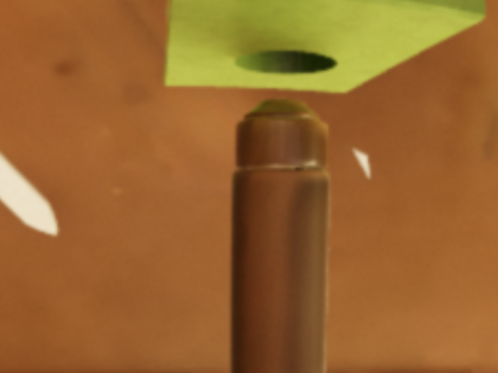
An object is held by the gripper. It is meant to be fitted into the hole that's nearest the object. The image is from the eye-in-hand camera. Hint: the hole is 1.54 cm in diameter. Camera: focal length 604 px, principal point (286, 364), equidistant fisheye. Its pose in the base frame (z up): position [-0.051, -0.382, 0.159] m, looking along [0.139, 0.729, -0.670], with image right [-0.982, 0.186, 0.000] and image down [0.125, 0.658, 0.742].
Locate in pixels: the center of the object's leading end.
(282, 101)
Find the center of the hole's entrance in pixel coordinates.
(285, 63)
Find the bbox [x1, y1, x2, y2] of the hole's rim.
[233, 50, 336, 74]
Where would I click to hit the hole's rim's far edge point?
(285, 74)
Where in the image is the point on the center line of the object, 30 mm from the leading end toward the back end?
(278, 306)
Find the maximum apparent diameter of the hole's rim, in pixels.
103 px
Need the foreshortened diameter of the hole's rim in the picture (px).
24 px
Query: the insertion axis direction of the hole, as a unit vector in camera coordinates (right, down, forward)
[0.02, -0.97, -0.26]
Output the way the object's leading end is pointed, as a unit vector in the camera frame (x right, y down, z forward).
[0.02, -0.96, -0.28]
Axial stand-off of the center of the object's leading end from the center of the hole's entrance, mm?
7.0 mm
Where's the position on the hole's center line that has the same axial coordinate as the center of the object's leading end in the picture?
(284, 107)
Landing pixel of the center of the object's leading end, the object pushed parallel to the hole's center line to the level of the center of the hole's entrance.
(283, 55)
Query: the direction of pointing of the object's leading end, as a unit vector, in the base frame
[-0.18, -0.83, -0.53]
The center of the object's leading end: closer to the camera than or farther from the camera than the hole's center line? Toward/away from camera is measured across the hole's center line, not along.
closer
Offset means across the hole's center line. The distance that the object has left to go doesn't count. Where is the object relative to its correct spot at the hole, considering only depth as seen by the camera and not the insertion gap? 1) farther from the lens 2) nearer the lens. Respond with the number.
2
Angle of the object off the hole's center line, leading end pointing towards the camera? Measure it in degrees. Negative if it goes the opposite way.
1
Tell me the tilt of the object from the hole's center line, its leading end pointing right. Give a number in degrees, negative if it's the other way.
0
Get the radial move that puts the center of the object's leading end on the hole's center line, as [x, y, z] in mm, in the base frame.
[0.1, 2.5, -3.9]
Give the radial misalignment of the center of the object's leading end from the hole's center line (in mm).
4.6 mm
